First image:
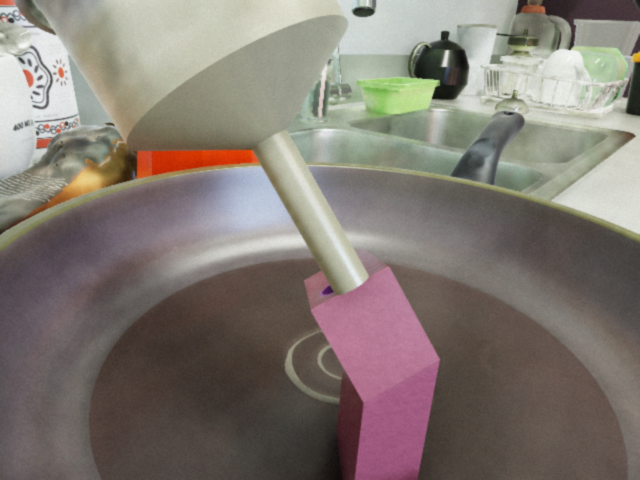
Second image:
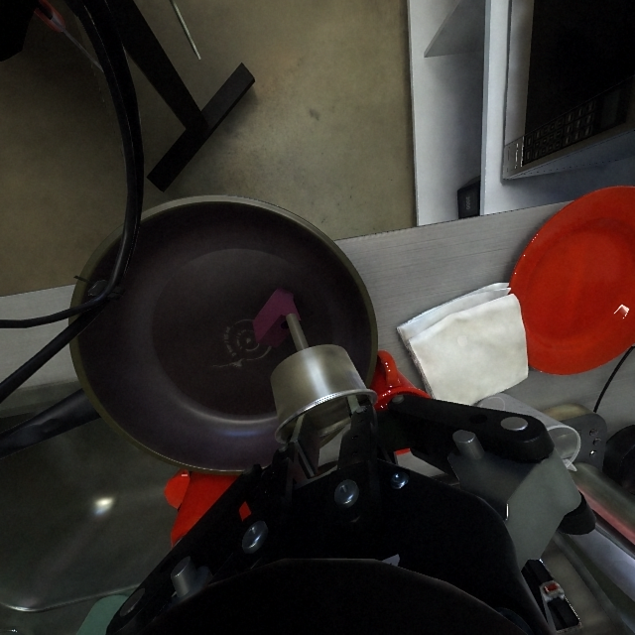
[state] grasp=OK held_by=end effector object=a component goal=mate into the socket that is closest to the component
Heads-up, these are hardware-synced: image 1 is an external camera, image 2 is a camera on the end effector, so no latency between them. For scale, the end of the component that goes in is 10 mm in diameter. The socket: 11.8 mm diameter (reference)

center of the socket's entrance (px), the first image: (340, 283)
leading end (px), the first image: (351, 284)
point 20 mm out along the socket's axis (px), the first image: (305, 221)
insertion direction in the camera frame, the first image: [0.48, 0.87, 0.13]
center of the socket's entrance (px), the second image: (286, 324)
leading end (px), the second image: (291, 317)
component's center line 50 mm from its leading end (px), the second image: (308, 362)
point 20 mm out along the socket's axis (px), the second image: (292, 341)
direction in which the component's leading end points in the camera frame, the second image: [-0.34, -0.70, 0.63]
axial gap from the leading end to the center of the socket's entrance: 0.6 mm
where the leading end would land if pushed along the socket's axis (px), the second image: (291, 316)
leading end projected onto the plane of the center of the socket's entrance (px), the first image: (353, 286)
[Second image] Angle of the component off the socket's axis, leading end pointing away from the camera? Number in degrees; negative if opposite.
-1
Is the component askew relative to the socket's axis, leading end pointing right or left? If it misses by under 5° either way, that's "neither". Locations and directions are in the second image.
neither
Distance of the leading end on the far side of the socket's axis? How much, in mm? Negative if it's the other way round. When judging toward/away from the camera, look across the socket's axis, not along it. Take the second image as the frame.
-8.9
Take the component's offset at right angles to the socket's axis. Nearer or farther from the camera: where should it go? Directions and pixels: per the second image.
farther
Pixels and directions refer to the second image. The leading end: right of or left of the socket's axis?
right
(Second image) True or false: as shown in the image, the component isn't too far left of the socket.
True
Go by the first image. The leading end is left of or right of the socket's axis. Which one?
right
